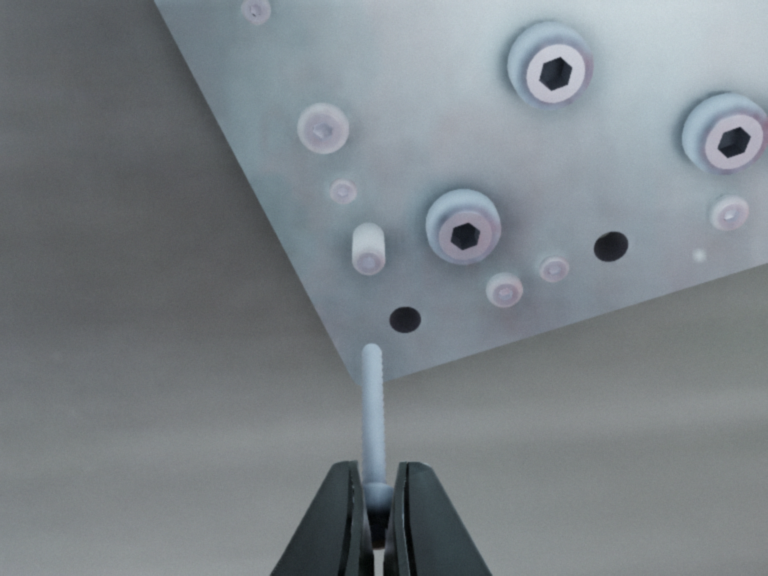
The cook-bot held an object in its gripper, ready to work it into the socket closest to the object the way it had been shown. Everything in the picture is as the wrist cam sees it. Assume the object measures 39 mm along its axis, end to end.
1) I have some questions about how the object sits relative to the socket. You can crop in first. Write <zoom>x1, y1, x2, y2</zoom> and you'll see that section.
<zoom>220, 240, 500, 520</zoom>
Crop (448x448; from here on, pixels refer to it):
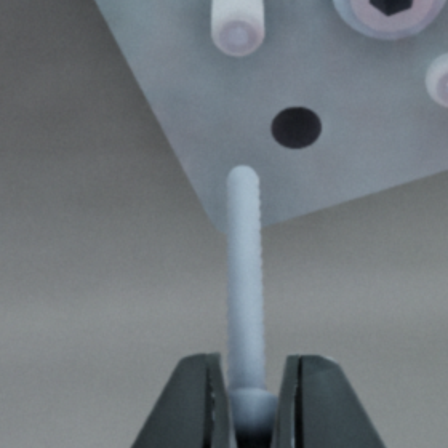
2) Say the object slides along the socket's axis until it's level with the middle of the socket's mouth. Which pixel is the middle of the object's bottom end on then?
(241, 104)
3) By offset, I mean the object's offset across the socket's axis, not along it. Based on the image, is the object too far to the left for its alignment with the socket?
Yes
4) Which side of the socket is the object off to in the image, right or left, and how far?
Left, 6 mm
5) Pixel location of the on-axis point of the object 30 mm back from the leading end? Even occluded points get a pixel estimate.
(246, 381)
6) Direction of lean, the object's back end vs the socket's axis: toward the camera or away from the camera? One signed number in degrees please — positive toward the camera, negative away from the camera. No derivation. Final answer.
1
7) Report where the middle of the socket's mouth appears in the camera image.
(296, 128)
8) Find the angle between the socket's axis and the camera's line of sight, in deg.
34°
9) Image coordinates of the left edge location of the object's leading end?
(226, 177)
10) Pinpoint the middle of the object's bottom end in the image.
(242, 176)
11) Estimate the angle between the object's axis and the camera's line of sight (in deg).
36°
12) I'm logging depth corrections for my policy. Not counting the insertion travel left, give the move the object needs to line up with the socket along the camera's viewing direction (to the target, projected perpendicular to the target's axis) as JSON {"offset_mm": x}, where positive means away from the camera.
{"offset_mm": 4}
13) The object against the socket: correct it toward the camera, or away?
away
